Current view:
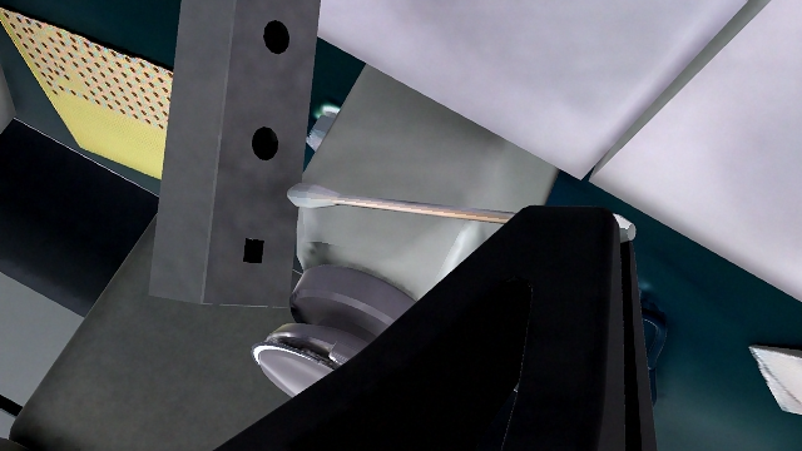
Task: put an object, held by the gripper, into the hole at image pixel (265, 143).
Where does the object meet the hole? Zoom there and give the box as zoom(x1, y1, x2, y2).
zoom(220, 90, 440, 310)
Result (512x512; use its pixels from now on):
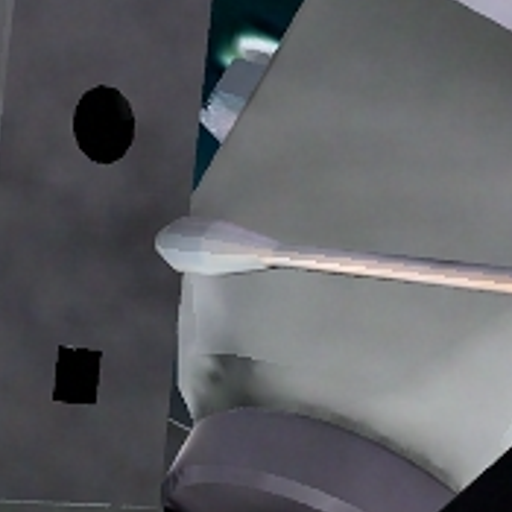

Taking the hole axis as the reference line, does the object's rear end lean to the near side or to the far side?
Near side

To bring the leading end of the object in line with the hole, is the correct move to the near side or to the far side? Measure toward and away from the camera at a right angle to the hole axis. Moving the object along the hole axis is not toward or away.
Near side

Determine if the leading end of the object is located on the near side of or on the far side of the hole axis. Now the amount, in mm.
5.0 mm to the far side
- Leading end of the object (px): (165, 242)
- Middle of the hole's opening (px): (104, 124)
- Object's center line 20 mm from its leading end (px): (334, 261)
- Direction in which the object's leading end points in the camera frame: [-0.71, -0.09, 0.70]
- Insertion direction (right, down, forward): [-0.74, -0.04, 0.68]
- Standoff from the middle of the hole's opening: 1.7 mm
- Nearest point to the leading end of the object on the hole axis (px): (117, 124)
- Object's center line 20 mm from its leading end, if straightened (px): (340, 248)
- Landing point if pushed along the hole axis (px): (152, 241)
